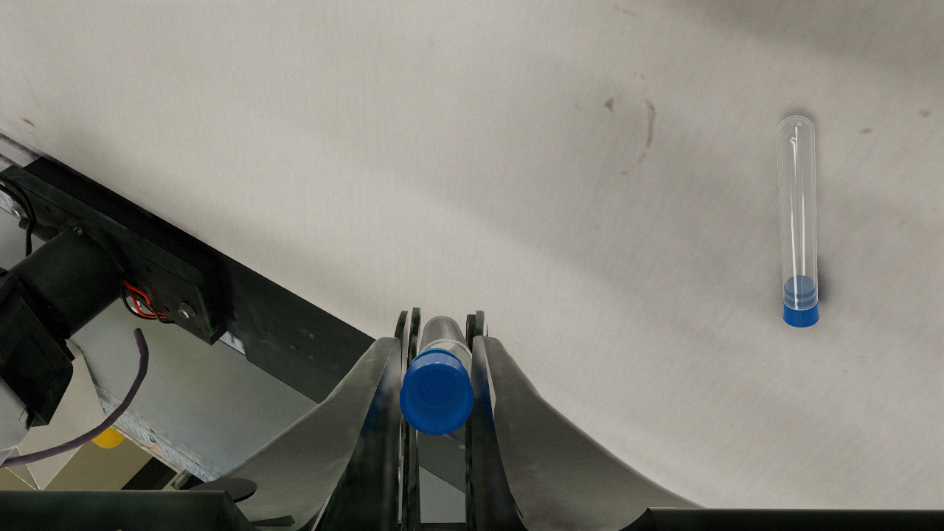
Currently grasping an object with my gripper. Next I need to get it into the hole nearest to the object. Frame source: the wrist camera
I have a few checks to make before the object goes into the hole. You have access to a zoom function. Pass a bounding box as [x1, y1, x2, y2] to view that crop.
[370, 280, 520, 430]
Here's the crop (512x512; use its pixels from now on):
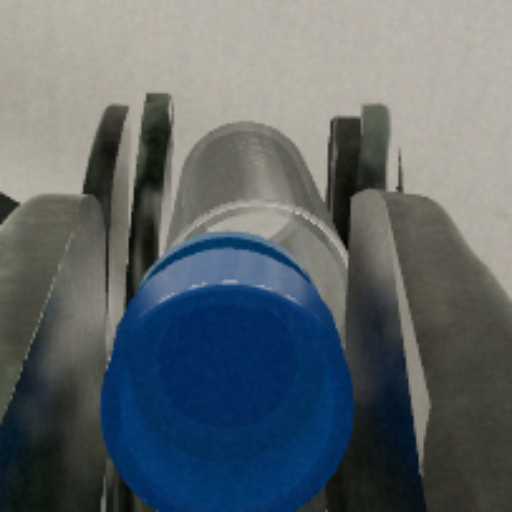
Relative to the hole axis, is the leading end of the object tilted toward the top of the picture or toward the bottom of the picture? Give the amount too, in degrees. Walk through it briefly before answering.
Leading end at (227, 318)
10 mm back along its center line: (227, 370)
If it were straight, that would be at (227, 345)
The difference has a component of 24.6 px toward the bottom of the picture
At about 18.79 px/mm, that's 24.6 / 18.79 = 1.3 mm
Its back end leans asin(1.3 / 10) = 7° that way, so its leading end points toward the top of the picture
Answer: Up, 7°
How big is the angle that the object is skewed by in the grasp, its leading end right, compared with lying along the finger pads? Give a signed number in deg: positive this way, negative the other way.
-1
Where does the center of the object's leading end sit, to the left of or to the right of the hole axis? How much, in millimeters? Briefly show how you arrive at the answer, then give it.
Leading end at (227, 318), hole at (257, 301)
Gap along the axis ≈ 4.6 mm
Pushed straight in, it lands at (226, 306)
Its miss has a component of 30.6 px left
Scale that way ≈ 16.97 px/mm
Offset = 30.6 / 16.97 = 1.8 mm
Answer: Left, 1.8 mm
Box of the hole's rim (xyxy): [161, 205, 353, 397]
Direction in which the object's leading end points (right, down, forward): [-0.05, -0.13, 0.99]
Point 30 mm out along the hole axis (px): (267, 390)
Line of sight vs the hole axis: 8°
